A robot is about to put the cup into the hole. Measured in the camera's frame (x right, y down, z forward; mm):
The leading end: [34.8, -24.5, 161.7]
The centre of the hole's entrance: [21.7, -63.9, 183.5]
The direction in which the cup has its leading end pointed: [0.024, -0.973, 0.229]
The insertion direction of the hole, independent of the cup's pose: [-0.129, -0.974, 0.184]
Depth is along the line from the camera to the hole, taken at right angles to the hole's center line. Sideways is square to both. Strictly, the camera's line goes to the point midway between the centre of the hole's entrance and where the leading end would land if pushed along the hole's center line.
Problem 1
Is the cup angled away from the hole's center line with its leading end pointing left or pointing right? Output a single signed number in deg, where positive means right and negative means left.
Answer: +8
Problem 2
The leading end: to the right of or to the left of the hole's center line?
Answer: Right
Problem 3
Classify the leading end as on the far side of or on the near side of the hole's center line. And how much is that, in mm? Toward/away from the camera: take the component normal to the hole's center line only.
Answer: Near side, 12.0 mm
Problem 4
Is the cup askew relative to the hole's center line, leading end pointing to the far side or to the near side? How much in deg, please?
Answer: Far side, 5 degrees
